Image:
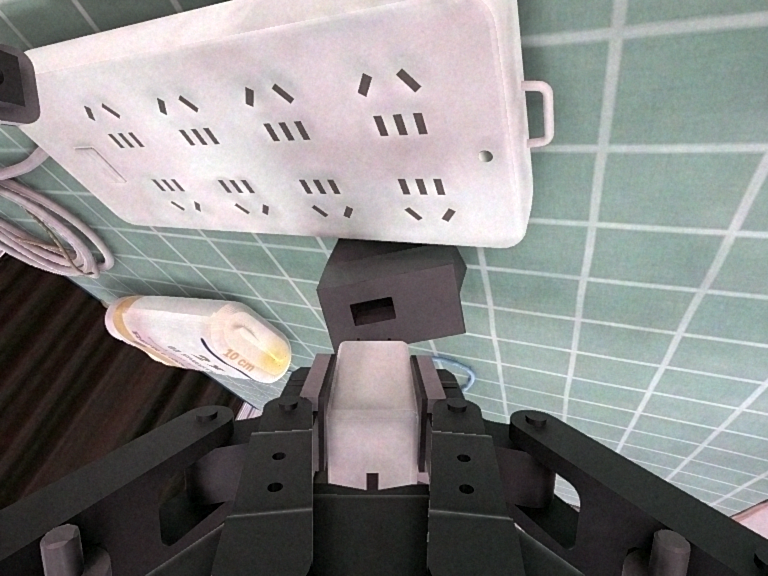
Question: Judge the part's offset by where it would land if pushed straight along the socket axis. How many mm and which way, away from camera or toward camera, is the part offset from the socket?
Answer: 10.1 mm away from the camera.
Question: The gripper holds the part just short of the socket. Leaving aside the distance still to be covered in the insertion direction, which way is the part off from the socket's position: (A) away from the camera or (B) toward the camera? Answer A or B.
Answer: A
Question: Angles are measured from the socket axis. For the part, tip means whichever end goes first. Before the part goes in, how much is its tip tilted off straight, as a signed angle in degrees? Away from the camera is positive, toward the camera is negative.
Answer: +5°
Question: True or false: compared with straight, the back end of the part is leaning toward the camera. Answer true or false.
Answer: true
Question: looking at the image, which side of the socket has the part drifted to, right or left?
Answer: right
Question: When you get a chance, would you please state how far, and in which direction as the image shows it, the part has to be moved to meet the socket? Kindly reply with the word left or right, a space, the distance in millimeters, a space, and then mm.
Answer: left 1.1 mm
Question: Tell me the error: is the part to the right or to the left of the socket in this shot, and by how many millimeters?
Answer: To the right, 1.1 millimeters
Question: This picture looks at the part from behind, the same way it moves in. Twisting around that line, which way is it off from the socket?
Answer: Clockwise.
